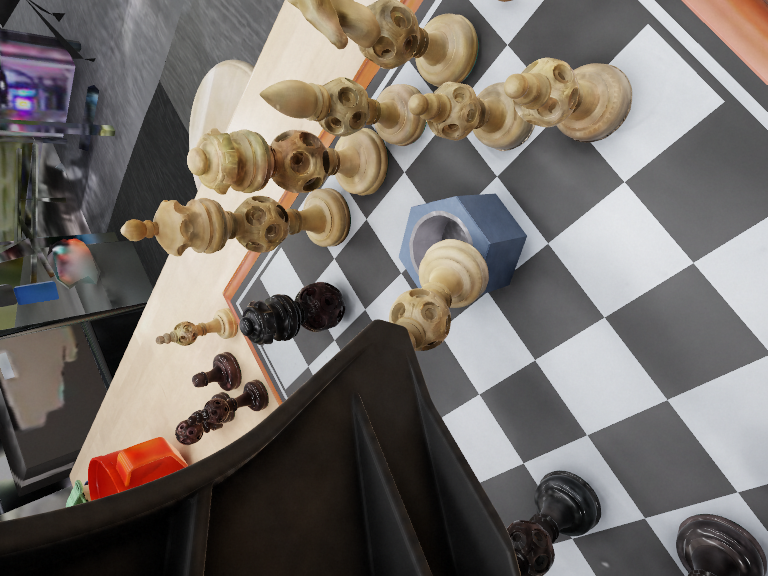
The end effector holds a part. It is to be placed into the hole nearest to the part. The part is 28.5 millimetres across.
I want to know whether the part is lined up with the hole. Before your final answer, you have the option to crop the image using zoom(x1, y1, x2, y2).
zoom(280, 100, 530, 350)
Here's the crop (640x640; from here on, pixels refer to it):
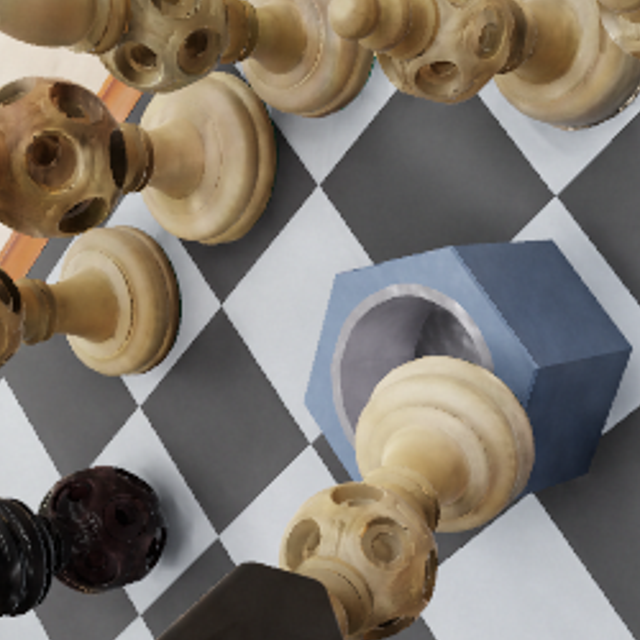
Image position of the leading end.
(449, 437)
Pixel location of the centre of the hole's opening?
(409, 386)
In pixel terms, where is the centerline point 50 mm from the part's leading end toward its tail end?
(330, 588)
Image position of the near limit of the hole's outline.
(485, 367)
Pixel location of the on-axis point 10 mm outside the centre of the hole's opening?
(374, 394)
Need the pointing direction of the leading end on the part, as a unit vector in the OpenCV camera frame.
[0.43, -0.42, 0.80]
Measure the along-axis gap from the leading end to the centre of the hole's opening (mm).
6.7 mm
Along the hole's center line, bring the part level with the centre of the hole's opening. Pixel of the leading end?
(472, 431)
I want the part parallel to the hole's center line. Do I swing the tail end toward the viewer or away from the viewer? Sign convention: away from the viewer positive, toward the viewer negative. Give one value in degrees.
11
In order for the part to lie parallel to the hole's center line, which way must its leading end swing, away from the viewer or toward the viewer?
Toward
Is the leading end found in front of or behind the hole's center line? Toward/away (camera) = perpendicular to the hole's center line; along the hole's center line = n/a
In front
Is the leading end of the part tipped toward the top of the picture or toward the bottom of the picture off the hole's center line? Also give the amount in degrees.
Up, 17 degrees
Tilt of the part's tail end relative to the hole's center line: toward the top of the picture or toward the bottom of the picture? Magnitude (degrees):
Down, 17 degrees
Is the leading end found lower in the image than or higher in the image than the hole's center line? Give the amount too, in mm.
Lower, 9.8 mm
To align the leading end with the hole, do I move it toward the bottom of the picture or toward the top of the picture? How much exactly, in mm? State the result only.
Up, 9.8 mm
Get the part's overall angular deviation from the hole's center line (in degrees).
20 degrees
